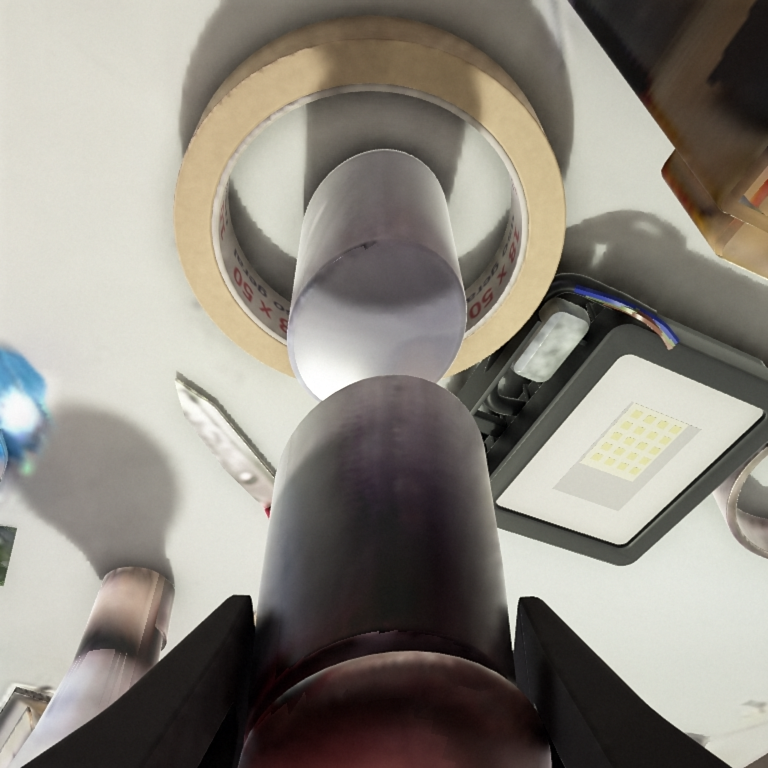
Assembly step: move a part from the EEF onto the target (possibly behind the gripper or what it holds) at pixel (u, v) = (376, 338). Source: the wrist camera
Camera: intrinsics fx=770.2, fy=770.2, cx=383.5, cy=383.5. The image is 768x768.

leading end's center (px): (378, 486)
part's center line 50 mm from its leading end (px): (379, 696)
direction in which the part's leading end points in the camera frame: [-0.01, -0.45, 0.89]
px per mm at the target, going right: 4.5
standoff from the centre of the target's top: 36.7 mm
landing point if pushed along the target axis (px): (376, 368)
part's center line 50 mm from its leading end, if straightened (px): (384, 743)
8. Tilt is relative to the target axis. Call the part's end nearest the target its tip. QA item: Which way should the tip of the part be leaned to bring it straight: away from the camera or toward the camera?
The tip should be leaned 12.7° toward the camera.
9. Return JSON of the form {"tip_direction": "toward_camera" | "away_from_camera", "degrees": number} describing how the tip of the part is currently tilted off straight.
{"tip_direction": "away_from_camera", "degrees": 12.7}
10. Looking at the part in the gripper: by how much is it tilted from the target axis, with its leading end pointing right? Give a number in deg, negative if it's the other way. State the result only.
0.7
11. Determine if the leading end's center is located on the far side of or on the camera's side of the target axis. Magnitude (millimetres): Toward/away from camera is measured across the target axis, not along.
far side, 8.5 mm
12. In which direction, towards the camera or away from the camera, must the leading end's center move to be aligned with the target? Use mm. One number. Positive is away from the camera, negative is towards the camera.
-8.5
